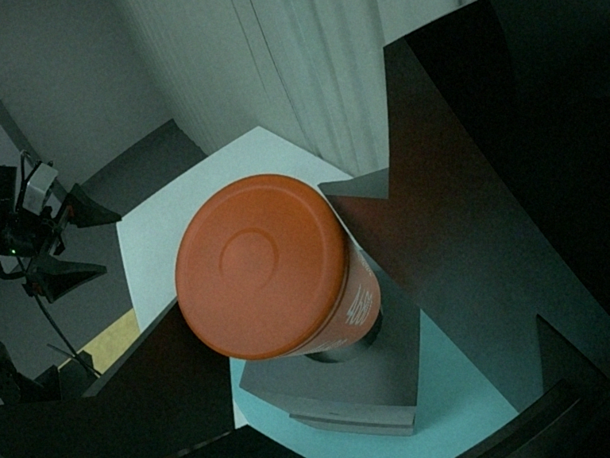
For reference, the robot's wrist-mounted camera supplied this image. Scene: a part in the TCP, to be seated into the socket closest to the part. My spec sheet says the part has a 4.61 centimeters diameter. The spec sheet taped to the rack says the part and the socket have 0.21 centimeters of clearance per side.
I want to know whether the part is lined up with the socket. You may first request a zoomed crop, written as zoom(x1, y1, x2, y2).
zoom(90, 10, 450, 370)
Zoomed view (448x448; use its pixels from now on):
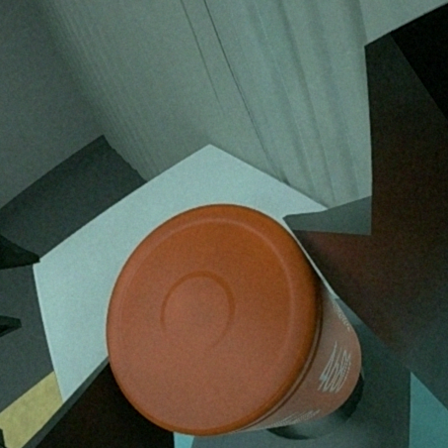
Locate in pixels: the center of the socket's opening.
(304, 383)
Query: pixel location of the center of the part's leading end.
(299, 360)
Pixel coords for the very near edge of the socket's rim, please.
(326, 434)
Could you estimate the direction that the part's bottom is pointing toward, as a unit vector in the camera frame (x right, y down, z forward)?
[0.32, 0.32, 0.89]
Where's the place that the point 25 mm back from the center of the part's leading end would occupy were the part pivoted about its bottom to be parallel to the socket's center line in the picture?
(283, 322)
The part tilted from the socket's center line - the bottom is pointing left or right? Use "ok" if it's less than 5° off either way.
right
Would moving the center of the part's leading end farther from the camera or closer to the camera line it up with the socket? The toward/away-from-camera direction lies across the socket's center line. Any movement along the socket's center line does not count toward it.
farther
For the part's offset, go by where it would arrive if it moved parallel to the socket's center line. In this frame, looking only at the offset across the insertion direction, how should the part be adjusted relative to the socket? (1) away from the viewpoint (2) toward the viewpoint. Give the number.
1
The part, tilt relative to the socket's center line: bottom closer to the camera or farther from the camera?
farther
